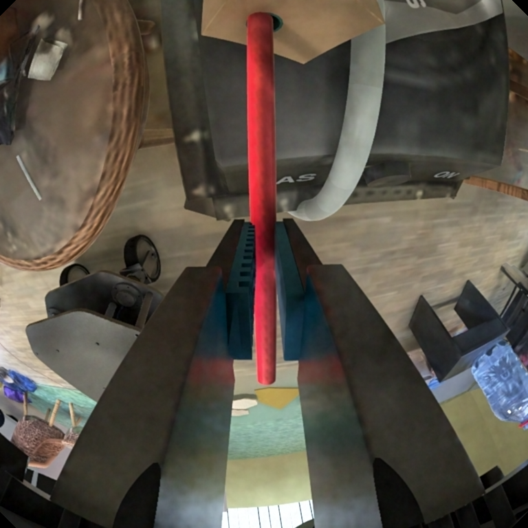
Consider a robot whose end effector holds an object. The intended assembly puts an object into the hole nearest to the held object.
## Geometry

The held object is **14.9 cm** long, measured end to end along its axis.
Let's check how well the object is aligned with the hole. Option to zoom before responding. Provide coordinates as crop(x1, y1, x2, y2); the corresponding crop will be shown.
crop(200, 0, 310, 110)
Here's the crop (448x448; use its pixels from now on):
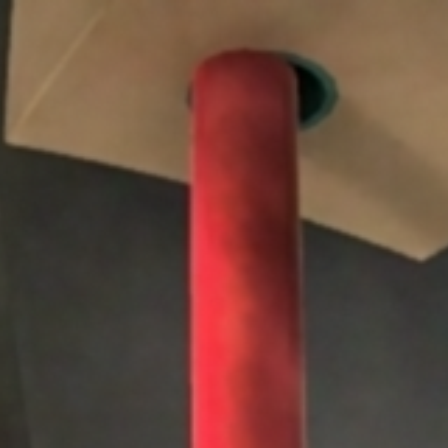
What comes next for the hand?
Swing the object's rear end 2 deg right, pivoting on its leading end. Move the object 1.6 mm right and 3.7 mm farther from the camera. Then guide it straight in.
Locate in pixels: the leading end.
(244, 79)
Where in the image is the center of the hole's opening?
(262, 96)
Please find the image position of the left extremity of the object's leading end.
(192, 82)
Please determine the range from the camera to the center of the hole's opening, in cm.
11.8 cm
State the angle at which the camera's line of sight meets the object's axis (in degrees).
48 deg
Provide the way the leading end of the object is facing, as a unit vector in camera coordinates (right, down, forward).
[-0.02, -0.97, -0.24]
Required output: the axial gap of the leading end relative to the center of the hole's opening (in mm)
0.5 mm
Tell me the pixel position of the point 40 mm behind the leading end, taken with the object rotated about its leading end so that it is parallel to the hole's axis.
(268, 405)
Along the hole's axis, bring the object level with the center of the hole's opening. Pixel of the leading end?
(244, 75)
